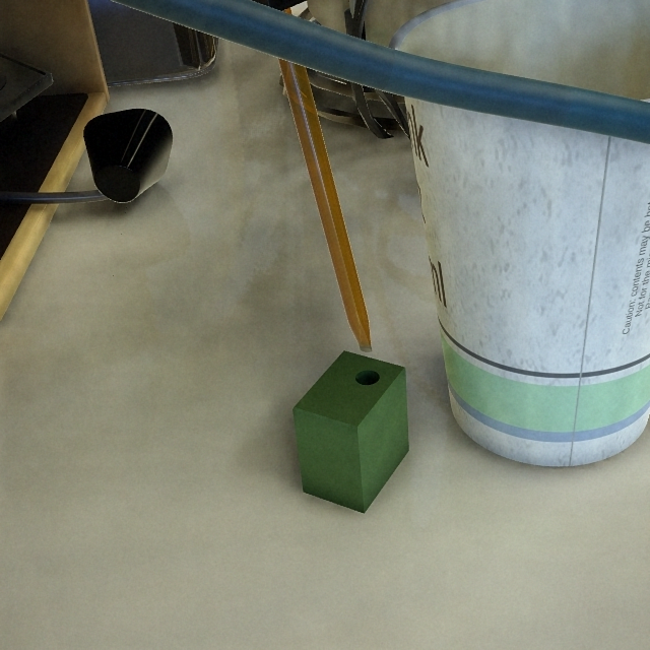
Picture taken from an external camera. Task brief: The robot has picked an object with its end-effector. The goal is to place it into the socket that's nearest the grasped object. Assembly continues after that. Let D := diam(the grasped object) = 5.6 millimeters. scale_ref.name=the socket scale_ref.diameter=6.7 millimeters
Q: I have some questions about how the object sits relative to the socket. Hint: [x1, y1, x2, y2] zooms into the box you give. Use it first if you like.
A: [300, 240, 460, 400]
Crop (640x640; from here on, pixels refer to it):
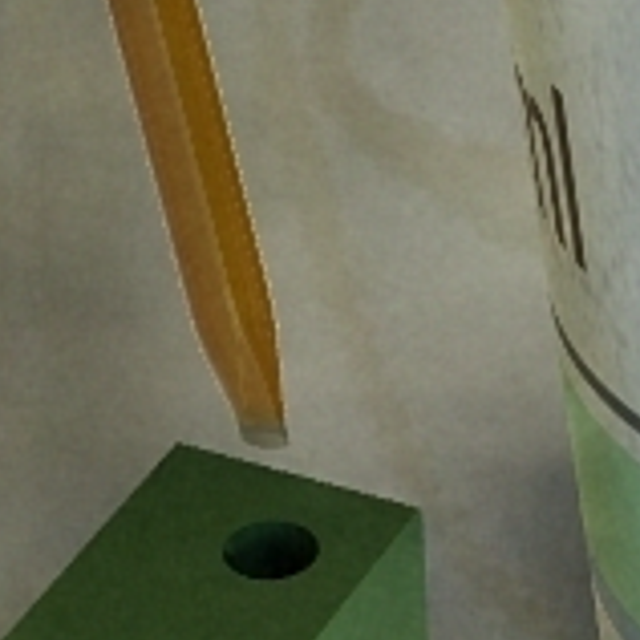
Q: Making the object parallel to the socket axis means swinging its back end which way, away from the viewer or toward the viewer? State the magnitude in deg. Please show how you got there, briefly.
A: If it were straight, the object would be seen about 54° from end-on
It's seen about 56° from end-on
Its back end leans 56 - 54 = 2° away from the viewer, so its leading end points toward the viewer
Answer: Toward, 2°
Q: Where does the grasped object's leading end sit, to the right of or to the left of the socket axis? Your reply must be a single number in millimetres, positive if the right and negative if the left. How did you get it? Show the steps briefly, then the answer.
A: Leading end at [265, 440], socket at [270, 550]
Gap along the axis ≈ 9.9 mm
Pushed straight in, it lands at [273, 556]
Its miss has a component of 2.3 px to the right
Scale that way ≈ 14.52 px/mm
Offset = 2.3 / 14.52 = 0.2 mm
Answer: 0.2
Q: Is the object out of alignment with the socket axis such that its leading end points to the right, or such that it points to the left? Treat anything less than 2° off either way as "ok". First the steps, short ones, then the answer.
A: Leading end at [265, 440]
20 mm back along its center line: [200, 191]
If it were straight, that would be at [247, 191]
The difference has a component of 46.8 px to the left
At about 15.47 px/mm, that's 46.8 / 15.47 = 3.0 mm
Its back end leans asin(3.0 / 20) = 9° that way, so its leading end points to the right
Answer: Right
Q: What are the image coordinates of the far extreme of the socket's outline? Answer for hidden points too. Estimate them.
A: [268, 520]
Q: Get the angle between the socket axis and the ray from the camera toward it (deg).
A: 52°
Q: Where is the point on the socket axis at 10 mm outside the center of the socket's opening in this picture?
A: [262, 433]
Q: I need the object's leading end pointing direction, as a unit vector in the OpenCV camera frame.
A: [0.23, 0.82, 0.53]
